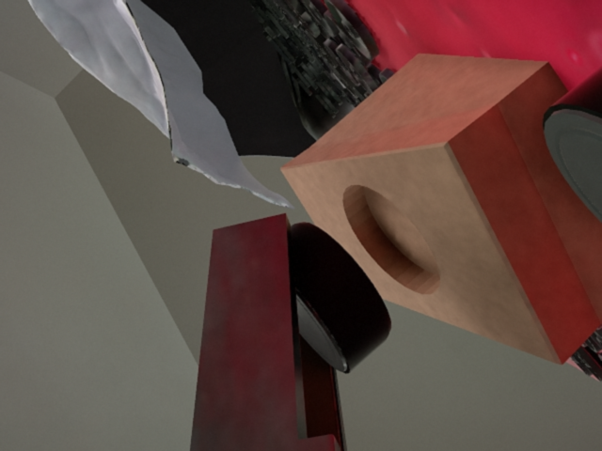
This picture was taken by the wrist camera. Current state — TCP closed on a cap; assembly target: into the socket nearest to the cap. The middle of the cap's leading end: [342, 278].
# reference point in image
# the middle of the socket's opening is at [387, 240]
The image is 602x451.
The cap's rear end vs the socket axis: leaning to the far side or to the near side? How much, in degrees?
far side, 0.3°
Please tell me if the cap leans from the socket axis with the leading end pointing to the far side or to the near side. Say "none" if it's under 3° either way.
none
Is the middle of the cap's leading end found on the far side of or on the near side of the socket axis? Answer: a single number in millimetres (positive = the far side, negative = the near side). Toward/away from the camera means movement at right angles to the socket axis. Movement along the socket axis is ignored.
-13.0
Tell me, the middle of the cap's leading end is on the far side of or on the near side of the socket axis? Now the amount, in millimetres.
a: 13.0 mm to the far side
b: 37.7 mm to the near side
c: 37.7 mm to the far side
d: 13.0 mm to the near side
d
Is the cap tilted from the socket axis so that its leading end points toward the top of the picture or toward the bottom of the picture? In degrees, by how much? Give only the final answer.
0.0°
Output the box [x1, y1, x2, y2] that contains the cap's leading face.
[296, 219, 393, 335]
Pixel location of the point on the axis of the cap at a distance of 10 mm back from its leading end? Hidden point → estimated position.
[310, 304]
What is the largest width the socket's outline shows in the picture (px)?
136 px
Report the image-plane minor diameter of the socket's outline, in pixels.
53 px
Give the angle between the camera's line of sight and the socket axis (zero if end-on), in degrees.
67.3°
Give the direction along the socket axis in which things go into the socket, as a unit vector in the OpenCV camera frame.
[0.77, -0.58, 0.27]
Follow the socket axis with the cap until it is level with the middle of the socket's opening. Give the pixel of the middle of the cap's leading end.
[403, 228]
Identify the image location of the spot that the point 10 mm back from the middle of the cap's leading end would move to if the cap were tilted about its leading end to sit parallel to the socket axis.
[310, 304]
